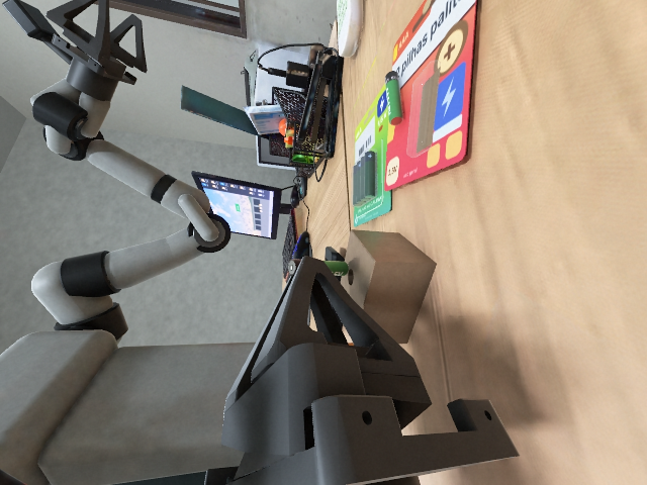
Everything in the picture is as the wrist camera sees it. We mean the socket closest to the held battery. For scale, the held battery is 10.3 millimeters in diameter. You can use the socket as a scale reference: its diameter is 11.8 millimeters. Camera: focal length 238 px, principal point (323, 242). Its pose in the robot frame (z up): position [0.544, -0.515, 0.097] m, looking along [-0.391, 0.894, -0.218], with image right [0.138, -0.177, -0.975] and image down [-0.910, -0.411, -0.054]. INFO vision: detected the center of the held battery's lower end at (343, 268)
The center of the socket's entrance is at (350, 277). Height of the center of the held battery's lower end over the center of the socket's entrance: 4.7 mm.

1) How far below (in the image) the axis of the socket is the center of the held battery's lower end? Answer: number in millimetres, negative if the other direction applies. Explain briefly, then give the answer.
Leading end at (343, 268), socket at (350, 277)
Gap along the axis ≈ 4.7 mm
Pushed straight in, it lands at (350, 268)
Its miss has a component of 8.2 px up in the image
Scale that way ≈ 1.41 px/mm
Offset = 8.2 / 1.41 = 5.8 mm
So: -5.8
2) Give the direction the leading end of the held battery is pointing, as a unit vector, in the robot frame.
[-0.21, 0.39, -0.90]
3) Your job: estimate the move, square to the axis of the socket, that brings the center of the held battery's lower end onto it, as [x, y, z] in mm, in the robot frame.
[-4.2, -4.3, 0.0]
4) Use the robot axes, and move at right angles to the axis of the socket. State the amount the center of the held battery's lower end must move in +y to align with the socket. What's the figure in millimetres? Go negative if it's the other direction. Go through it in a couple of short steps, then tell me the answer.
Move down in the image ≈ 5.9 mm, along [-0.86, -0.51, 0.00]
Move away from the camera ≈ -1.5 mm, along [-0.51, 0.86, 0.00]
y: 5.9 × -0.51 + -1.5 × 0.86 = -4.3 mm
So: -4.3
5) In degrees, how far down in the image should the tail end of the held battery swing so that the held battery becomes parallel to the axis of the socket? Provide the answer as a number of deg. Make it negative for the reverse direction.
-1
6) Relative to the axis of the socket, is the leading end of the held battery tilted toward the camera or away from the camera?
away
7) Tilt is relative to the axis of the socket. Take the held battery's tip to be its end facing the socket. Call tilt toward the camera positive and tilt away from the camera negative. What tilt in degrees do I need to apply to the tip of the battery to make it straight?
+26°
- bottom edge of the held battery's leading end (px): (343, 275)
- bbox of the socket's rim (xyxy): [347, 268, 353, 285]
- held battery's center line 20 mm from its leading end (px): (322, 268)
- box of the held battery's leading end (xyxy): [338, 261, 348, 275]
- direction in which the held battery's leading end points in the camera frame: [0.78, 0.09, 0.62]
